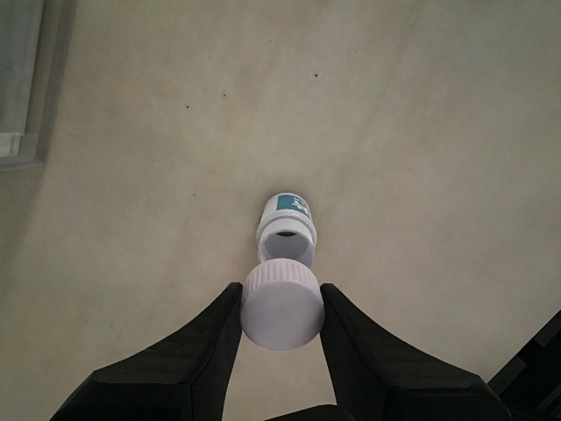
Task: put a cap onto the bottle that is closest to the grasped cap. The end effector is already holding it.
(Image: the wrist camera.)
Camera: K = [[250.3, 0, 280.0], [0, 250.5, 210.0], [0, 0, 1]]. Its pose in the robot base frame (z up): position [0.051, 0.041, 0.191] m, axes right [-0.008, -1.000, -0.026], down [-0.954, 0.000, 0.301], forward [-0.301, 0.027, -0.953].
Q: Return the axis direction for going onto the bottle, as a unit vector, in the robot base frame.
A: [0.00, 0.00, -1.00]
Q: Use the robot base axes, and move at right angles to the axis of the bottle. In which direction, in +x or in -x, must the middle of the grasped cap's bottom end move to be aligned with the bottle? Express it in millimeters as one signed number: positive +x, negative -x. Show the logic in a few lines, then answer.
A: Move right ≈ 2.3 mm, along [-0.03, -1.00, 0.00]
Move away from the camera ≈ -8.8 mm, along [-1.00, 0.03, 0.00]
x: 2.3 × -0.03 + -8.8 × -1.0 = 8.7 mm
Answer: 8.7
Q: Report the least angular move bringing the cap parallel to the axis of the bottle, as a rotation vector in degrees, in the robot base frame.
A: [-4, -1, 0]
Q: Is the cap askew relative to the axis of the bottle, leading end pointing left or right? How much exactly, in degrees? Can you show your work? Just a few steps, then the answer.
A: Leading end at x=280, y=291
10 mm back along its center line: x=281, y=305
If it were straight, that would be at x=280, y=305
The difference has a component of 1.5 px right
At about 2.29 px/mm, that's 1.5 / 2.29 = 0.7 mm
Its tail end leans asin(0.7 / 10) = 4° that way, so its leading end points left
Answer: Left, 4°
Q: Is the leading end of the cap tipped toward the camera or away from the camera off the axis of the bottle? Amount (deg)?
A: Away, 1°
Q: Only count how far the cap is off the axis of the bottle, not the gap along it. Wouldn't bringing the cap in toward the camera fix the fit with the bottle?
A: Yes
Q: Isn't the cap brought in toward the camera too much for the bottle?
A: No
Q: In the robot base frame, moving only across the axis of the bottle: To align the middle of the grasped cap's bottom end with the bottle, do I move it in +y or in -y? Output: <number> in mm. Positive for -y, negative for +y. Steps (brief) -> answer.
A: Move right ≈ 2.3 mm, along [-0.03, -1.00, 0.00]
Move away from the camera ≈ -8.8 mm, along [-1.00, 0.03, 0.00]
y: 2.3 × -1.0 + -8.8 × 0.03 = -2.6 mm
Answer: 2.6
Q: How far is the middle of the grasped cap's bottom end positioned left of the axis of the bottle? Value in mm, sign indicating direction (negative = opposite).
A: 2.3
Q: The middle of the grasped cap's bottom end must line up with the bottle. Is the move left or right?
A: Right
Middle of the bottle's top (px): x=286, y=255
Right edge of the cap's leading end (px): x=318, y=291
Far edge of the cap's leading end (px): x=280, y=323
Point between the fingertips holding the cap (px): x=281, y=300
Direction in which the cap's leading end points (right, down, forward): [-0.04, -0.28, 0.96]
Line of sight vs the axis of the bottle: 28°
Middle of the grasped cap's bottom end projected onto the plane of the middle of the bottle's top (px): x=281, y=269
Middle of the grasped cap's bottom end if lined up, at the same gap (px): x=286, y=275
